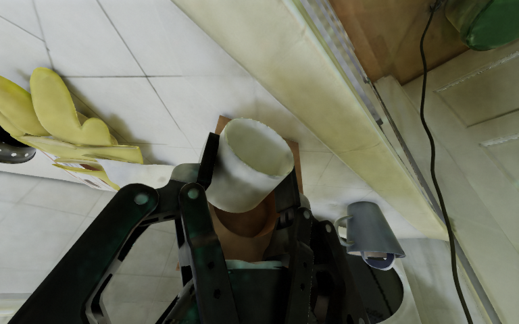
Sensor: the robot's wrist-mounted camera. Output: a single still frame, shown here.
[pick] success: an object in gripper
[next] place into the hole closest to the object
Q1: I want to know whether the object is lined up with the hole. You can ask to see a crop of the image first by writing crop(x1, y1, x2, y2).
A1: crop(170, 110, 350, 290)
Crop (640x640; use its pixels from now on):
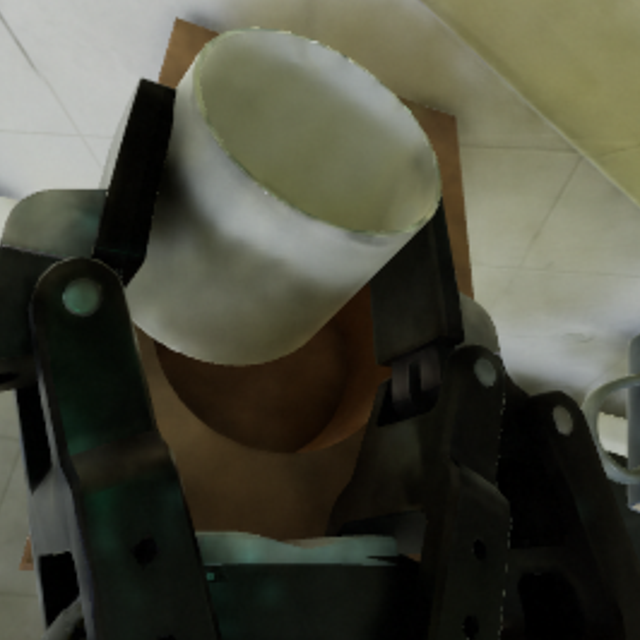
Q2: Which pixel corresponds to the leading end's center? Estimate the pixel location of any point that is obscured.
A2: (221, 255)
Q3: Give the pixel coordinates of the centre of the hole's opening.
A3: (284, 322)
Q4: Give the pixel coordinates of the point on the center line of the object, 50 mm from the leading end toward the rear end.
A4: (322, 135)
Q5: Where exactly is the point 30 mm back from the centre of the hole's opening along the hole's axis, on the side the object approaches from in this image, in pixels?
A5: (333, 284)
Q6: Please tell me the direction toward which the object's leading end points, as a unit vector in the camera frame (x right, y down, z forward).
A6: [-0.50, 0.55, 0.67]
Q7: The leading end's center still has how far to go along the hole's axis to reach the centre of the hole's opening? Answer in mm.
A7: 7 mm
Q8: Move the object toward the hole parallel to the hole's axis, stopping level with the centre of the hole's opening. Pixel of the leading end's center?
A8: (214, 265)
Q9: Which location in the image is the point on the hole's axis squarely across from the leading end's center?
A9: (294, 314)
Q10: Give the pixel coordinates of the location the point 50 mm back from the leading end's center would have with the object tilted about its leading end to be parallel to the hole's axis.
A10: (294, 153)
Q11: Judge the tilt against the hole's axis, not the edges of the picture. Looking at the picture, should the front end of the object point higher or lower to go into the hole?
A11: higher
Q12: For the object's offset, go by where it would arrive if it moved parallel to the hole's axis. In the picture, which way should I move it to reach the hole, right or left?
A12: right
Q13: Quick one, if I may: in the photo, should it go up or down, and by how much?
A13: Down, 13 mm
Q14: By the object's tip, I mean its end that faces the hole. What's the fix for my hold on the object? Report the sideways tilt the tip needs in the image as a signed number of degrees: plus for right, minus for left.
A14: 7°
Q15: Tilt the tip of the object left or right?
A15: Right
